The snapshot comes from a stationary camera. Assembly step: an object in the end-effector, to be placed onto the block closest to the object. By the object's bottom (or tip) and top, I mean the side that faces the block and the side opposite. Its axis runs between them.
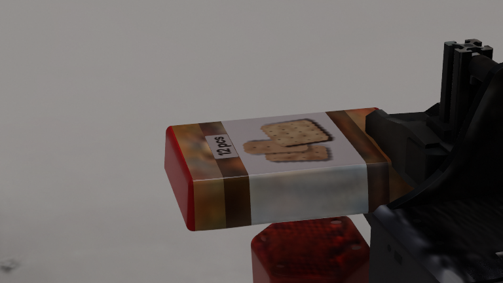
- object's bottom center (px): (290, 189)
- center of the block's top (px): (310, 242)
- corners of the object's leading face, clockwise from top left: (161, 170), (375, 150), (430, 209), (188, 235)
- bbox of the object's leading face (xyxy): [161, 150, 430, 235]
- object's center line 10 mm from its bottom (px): (290, 160)
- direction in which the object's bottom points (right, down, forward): [0.00, 0.93, 0.37]
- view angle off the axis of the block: 53°
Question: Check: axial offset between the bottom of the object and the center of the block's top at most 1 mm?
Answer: no
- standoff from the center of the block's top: 34.9 mm
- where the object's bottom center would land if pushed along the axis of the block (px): (293, 274)
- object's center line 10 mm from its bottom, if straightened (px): (289, 163)
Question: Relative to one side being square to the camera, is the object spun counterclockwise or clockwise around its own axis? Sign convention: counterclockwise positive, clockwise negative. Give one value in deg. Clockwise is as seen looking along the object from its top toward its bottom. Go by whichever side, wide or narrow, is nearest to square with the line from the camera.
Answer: +16
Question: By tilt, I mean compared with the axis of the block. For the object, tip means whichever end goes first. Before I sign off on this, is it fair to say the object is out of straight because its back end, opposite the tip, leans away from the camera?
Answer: Yes
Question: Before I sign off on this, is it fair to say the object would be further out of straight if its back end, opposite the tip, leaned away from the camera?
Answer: Yes
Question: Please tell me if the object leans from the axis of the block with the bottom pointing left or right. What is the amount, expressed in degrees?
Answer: 3° left
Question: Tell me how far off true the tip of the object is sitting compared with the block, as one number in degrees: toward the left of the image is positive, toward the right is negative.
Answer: 3°
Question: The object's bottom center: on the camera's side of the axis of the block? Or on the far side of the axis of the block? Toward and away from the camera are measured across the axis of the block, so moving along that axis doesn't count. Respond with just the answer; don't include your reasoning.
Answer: camera's side
